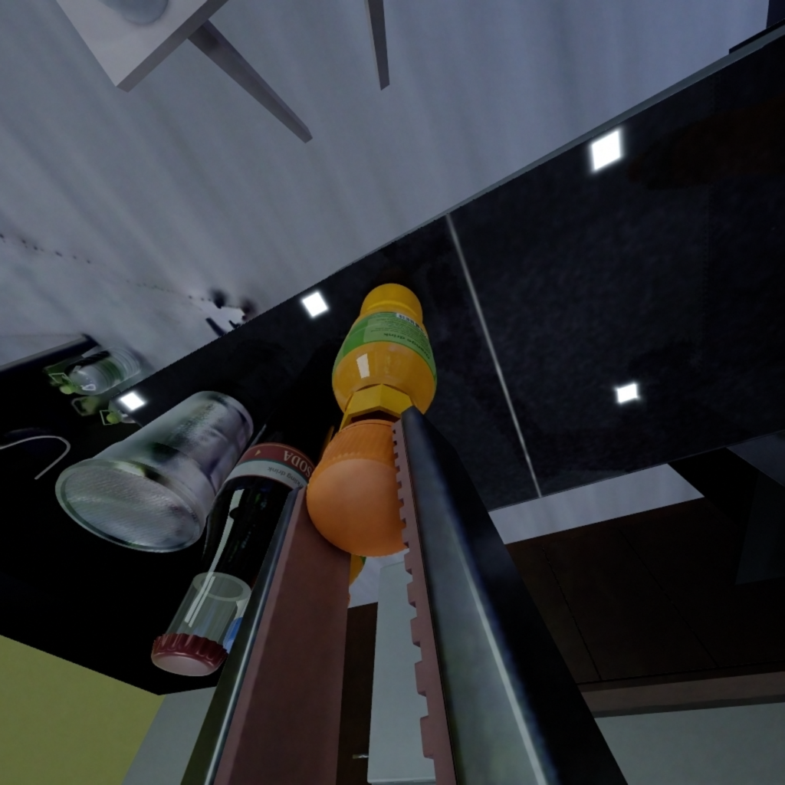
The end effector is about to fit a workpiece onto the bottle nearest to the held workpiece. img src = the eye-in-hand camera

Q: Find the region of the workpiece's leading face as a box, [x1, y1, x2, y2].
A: [325, 419, 432, 515]

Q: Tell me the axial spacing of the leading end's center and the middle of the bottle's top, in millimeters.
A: 11.3 mm

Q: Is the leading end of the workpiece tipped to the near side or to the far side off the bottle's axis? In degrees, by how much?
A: far side, 13°

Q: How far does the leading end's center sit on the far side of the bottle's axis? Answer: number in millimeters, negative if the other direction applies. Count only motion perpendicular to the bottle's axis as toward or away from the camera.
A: 1.7

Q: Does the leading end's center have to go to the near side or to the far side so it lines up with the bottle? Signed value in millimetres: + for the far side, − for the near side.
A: -1.7

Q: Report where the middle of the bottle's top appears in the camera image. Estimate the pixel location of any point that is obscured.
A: (378, 440)

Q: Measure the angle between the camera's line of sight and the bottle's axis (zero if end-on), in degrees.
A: 40°

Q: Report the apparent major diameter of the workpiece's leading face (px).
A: 109 px

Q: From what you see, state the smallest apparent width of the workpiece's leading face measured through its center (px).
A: 94 px

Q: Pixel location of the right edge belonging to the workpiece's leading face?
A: (432, 478)

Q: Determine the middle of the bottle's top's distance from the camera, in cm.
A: 9.3 cm

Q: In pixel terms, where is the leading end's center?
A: (377, 469)

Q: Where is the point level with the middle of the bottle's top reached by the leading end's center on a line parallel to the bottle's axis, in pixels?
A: (380, 444)

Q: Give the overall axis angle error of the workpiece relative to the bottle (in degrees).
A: 15°
